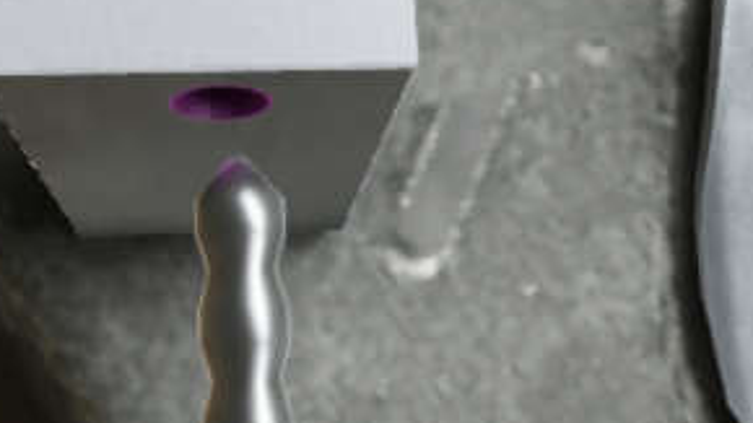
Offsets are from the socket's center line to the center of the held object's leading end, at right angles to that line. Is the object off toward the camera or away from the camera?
toward the camera
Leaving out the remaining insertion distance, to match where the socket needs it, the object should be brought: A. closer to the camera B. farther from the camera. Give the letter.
B
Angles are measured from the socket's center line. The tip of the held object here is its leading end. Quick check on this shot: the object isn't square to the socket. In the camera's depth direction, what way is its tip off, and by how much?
Toward the camera, 5°
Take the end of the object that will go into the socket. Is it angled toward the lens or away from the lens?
Toward the lens
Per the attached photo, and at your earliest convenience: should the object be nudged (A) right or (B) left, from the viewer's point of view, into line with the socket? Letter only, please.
B
